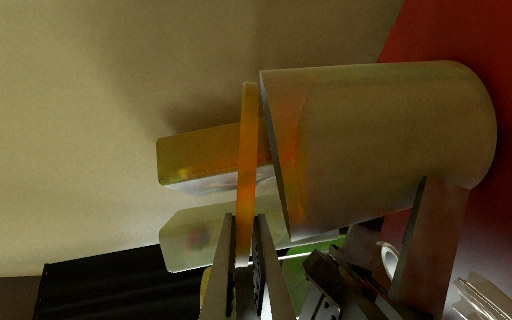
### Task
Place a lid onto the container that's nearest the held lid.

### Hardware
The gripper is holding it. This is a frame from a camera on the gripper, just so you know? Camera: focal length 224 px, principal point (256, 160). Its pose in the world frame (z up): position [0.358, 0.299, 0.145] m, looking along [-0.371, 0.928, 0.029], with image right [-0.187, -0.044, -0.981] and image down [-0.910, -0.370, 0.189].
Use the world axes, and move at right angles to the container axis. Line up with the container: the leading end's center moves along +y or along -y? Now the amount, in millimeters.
+y, 4.0 mm
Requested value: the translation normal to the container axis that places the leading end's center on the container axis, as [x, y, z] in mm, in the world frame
[8.3, 4.0, 0.0]
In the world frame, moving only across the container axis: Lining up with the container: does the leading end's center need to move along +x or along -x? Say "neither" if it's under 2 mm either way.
+x
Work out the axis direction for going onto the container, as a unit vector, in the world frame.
[0.00, 0.00, -1.00]
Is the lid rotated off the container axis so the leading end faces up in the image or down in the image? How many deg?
down, 14°
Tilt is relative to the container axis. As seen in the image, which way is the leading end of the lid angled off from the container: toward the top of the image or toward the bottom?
bottom
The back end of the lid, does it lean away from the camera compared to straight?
No
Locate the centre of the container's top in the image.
(274, 158)
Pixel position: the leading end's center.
(250, 175)
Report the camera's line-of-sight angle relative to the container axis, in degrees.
87°
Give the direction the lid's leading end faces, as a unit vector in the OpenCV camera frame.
[1.00, 0.05, 0.07]
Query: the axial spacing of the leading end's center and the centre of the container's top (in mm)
21.2 mm
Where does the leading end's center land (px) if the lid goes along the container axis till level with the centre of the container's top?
(276, 170)
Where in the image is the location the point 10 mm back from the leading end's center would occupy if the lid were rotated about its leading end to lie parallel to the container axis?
(238, 177)
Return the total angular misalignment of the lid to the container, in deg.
15°
